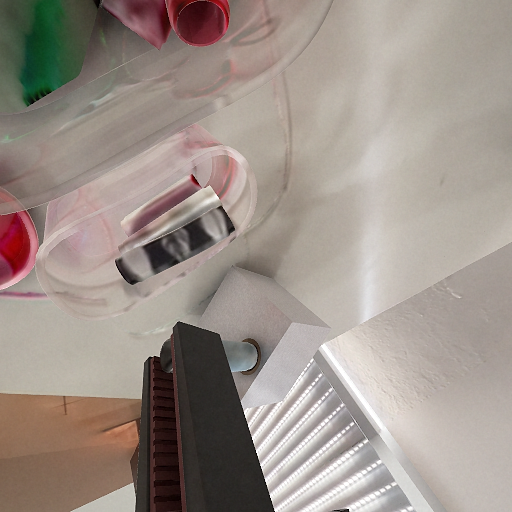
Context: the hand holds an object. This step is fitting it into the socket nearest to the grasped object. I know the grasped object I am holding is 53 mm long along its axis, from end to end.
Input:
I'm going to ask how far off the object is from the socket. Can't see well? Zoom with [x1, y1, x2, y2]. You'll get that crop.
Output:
[190, 320, 290, 420]
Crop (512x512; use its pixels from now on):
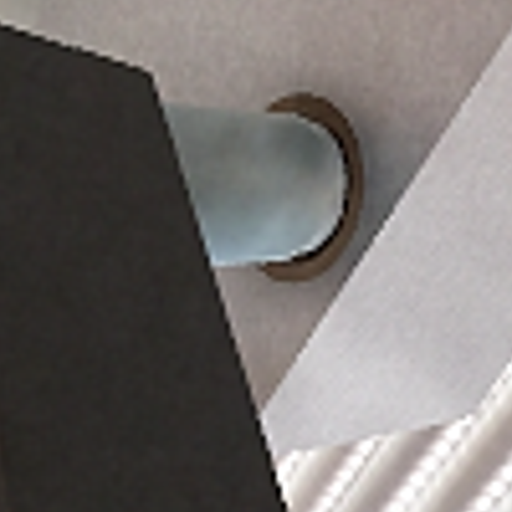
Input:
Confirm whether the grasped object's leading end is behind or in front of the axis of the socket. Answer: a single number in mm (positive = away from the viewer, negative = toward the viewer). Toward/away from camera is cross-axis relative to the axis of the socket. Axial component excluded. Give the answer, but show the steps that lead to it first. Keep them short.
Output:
Leading end at [300, 185], socket at [295, 186]
Gap along the axis ≈ 4.1 mm
Pushed straight in, it lands at [323, 185]
Its miss has a component of 28.5 px toward the viewer
Scale that way ≈ 6.65 px/mm
Offset = 28.5 / 6.65 = 4.3 mm
Final answer: -4.3
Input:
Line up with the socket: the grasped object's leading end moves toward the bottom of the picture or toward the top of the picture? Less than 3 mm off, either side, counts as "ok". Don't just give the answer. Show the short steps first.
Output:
Leading end at [300, 185], socket at [295, 186]
Gap along the axis ≈ 4.1 mm
Pushed straight in, it lands at [323, 185]
Its miss has a component of 0.8 px toward the top of the picture
Scale that way ≈ 9.28 px/mm
Offset = 0.8 / 9.28 = 0.1 mm
Final answer: ok
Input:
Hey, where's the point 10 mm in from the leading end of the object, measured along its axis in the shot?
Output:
[238, 184]
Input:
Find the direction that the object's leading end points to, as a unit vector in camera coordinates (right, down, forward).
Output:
[0.63, 0.27, 0.73]
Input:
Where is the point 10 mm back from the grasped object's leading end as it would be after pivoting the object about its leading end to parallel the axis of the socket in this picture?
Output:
[238, 185]
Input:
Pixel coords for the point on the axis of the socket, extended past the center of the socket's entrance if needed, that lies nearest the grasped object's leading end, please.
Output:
[271, 186]
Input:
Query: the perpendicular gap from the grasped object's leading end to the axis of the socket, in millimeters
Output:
4.3
